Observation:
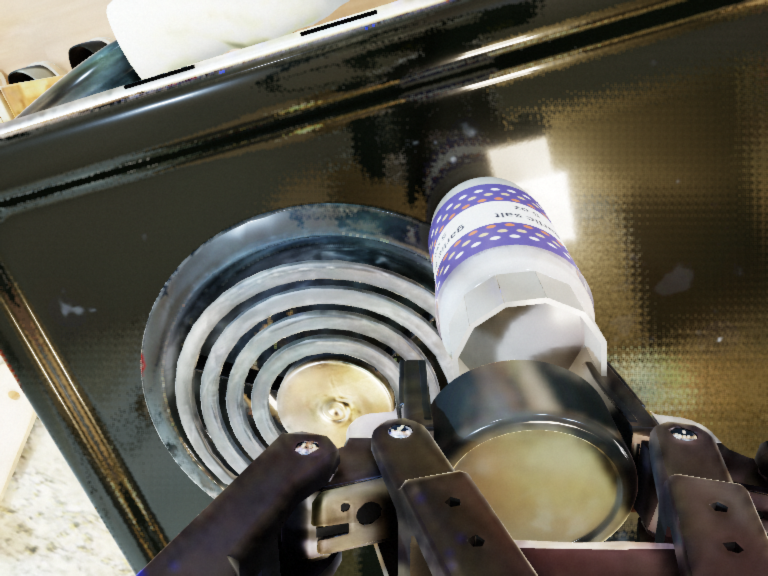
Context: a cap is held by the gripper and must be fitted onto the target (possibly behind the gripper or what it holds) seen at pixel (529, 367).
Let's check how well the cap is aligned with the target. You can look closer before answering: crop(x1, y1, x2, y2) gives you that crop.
crop(380, 250, 680, 550)
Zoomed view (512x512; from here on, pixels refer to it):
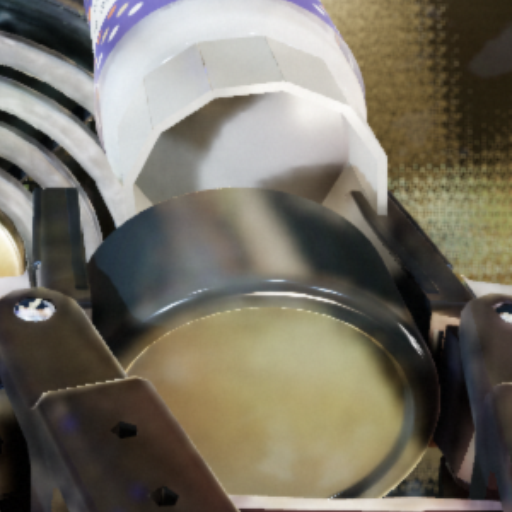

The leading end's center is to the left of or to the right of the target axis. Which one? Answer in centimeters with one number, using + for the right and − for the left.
-0.80

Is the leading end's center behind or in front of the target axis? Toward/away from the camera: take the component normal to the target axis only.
behind

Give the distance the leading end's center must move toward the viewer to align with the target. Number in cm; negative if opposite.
0.98

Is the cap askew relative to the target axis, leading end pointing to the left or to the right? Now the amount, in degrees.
left, 0.5°

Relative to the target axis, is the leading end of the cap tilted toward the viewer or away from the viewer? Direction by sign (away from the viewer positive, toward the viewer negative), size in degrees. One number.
-3.8

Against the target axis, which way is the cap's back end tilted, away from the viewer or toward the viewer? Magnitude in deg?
away, 3.8°
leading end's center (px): (228, 310)
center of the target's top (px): (255, 200)
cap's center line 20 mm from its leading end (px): (255, 417)
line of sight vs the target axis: 33.3°
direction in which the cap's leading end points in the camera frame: [0.02, -0.47, 0.88]
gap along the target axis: 1.09 cm
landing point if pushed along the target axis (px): (217, 265)
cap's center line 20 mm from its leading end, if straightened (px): (251, 409)
